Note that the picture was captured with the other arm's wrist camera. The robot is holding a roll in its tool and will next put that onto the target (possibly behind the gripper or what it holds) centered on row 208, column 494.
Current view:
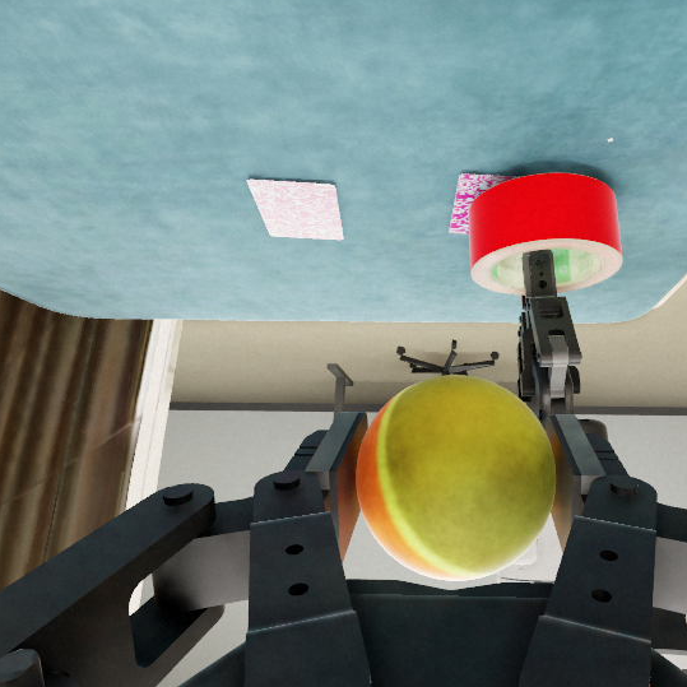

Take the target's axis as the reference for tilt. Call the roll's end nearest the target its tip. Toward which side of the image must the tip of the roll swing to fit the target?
Right

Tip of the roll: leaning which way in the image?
Left

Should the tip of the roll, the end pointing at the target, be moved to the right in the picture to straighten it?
Yes

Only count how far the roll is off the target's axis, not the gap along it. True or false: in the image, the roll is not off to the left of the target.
True

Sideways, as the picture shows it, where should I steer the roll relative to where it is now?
Further left

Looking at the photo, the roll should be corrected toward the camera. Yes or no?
No

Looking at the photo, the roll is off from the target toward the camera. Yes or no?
Yes

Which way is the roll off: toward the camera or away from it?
Toward the camera, 8 mm.
